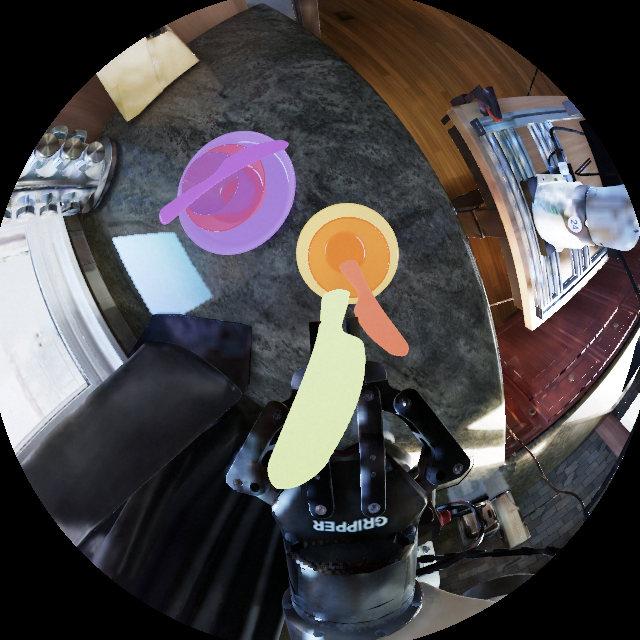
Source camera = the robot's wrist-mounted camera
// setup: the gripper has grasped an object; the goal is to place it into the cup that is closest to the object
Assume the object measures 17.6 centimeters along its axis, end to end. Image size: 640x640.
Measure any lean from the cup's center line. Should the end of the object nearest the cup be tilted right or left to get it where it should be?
left
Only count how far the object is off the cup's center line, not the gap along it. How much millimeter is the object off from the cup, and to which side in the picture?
11 mm to the left
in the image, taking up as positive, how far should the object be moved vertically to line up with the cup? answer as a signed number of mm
+28 mm
